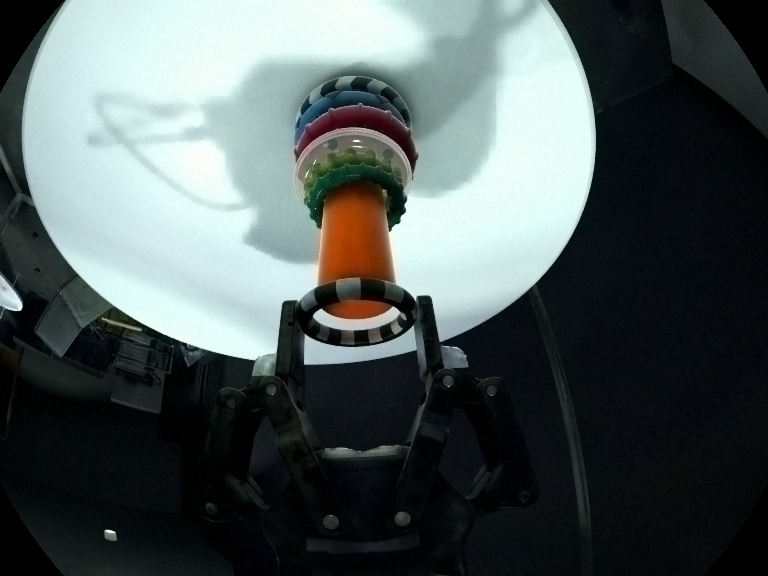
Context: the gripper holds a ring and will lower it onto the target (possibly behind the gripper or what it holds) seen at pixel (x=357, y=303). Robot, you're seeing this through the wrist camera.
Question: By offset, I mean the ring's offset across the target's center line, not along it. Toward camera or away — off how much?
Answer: 2.9 mm away from the camera.

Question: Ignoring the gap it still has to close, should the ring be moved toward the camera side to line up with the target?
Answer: Yes

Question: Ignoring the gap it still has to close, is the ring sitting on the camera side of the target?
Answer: No
